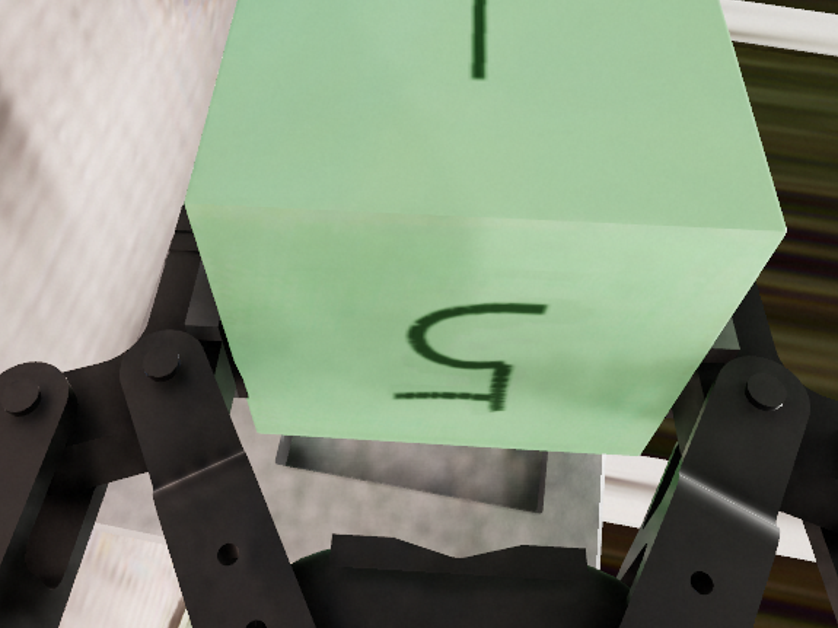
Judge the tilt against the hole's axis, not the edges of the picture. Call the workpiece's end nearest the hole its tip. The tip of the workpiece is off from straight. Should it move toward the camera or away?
away

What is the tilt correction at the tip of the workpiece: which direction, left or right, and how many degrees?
Right, 2.0°

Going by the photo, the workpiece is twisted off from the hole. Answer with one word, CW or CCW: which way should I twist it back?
CW

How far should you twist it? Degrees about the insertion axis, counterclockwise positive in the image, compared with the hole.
-7.3

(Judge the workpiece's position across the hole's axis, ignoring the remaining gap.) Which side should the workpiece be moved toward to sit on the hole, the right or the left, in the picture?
left

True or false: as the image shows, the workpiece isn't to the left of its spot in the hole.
True

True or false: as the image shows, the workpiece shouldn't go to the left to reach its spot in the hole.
False

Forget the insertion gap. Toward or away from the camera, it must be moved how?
Away from the camera

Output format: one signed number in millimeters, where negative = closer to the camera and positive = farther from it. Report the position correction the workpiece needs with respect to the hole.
6.6

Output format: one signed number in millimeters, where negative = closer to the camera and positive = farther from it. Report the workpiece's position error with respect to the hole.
-6.6
